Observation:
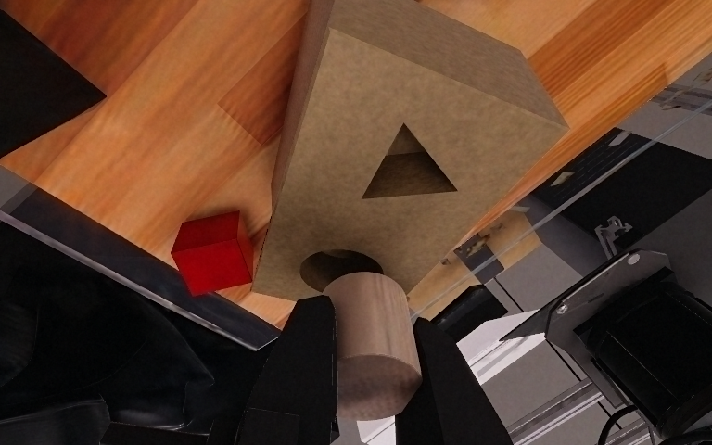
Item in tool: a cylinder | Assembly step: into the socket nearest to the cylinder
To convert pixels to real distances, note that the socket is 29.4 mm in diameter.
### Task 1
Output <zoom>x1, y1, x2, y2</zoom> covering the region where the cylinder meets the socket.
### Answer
<zoom>160, 165, 440, 445</zoom>
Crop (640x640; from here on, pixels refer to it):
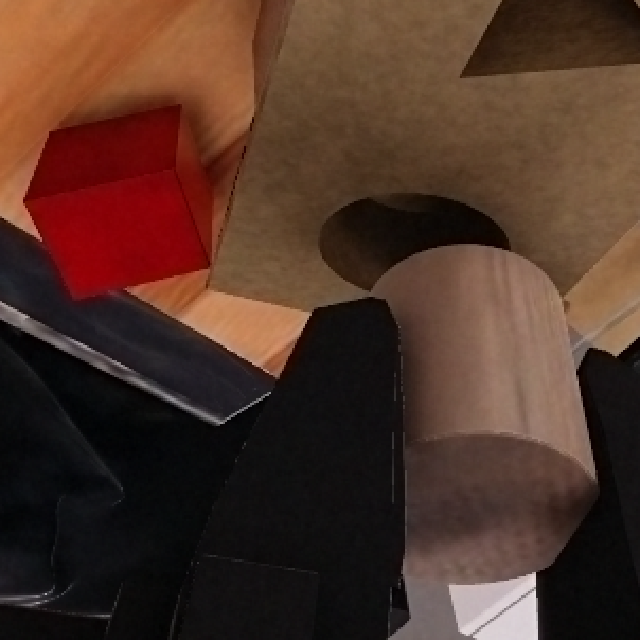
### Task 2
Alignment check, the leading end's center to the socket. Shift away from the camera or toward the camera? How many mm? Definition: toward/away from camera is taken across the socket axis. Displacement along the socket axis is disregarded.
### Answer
Away, 1 mm
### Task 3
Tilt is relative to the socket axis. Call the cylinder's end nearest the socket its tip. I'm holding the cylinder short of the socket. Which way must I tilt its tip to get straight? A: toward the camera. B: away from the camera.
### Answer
A
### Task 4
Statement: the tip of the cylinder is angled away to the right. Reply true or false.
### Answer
false
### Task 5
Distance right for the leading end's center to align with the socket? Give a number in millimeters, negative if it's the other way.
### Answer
-8
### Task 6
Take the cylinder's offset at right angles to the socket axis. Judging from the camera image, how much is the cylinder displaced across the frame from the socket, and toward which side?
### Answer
8 mm toward the right
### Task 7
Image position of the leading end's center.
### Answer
x=463, y=319
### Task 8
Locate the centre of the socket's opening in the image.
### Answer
x=414, y=251
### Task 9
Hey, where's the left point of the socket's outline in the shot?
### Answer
x=318, y=245
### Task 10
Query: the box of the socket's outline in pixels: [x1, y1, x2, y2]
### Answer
[318, 193, 510, 301]
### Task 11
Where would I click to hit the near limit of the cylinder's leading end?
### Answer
x=468, y=242
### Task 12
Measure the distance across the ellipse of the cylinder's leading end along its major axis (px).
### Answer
200 px
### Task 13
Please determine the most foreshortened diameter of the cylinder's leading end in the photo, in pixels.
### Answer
145 px
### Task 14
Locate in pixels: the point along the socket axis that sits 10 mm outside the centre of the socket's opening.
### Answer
x=409, y=310
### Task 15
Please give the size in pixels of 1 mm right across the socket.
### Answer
6.5
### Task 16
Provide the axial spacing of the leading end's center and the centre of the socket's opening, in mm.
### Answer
11 mm
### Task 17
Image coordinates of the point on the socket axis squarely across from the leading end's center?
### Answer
x=408, y=318
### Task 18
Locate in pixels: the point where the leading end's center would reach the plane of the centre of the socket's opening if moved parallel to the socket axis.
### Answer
x=465, y=252
